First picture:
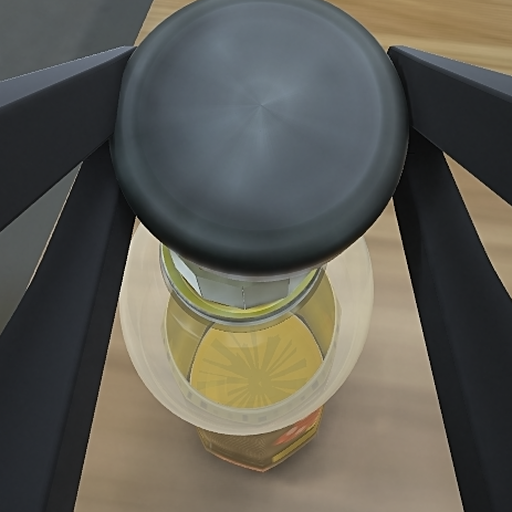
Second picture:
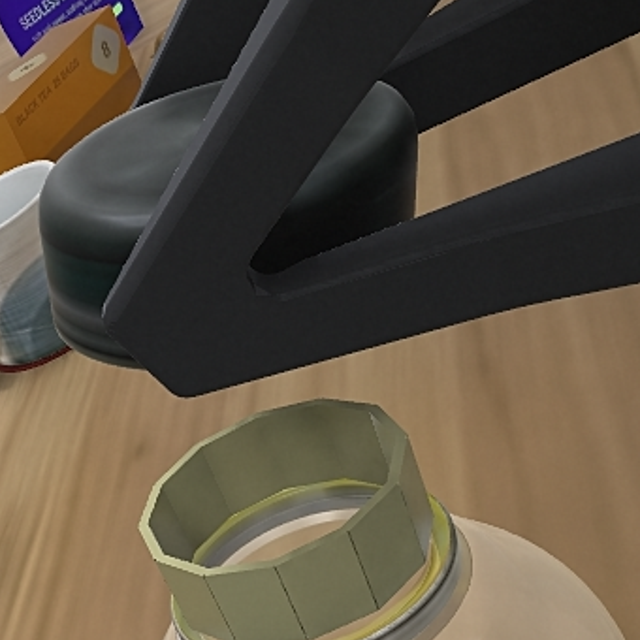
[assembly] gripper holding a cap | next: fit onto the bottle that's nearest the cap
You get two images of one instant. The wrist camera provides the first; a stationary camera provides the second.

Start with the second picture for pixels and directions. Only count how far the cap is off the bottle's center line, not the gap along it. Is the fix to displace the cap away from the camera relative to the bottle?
No

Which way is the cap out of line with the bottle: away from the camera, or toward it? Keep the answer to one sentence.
It is out of line away from the camera.

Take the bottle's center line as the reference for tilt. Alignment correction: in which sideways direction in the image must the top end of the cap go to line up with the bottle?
Left

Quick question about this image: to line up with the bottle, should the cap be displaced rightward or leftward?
It should be displaced leftward.

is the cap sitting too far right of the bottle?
yes

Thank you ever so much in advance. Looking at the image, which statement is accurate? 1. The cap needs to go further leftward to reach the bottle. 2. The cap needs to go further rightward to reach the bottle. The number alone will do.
1

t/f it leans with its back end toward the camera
true

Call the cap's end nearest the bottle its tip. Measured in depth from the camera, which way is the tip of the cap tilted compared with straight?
Away from the camera

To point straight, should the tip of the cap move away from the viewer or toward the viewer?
toward
